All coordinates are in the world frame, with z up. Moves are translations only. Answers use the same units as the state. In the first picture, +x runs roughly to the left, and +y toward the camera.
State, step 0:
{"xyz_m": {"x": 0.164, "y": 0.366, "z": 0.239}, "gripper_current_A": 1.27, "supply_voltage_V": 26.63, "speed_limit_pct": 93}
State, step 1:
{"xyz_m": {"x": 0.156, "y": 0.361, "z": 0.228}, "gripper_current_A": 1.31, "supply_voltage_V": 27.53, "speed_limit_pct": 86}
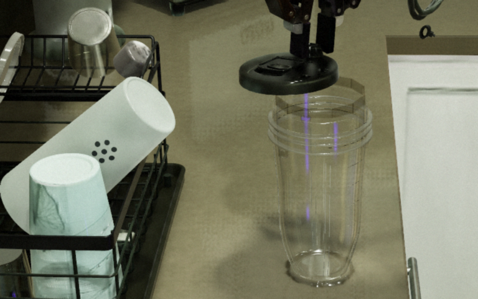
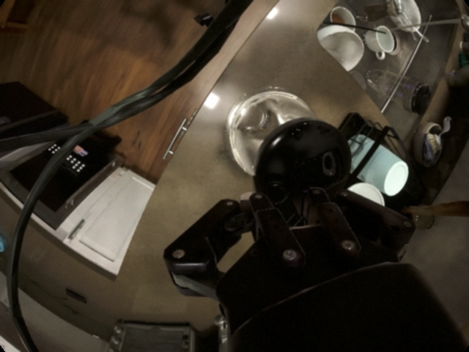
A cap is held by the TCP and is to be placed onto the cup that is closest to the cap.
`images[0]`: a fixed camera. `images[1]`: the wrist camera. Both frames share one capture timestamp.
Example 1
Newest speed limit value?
86%
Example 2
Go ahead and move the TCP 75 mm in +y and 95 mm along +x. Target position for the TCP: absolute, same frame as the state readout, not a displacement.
{"x": 0.251, "y": 0.436, "z": 0.228}
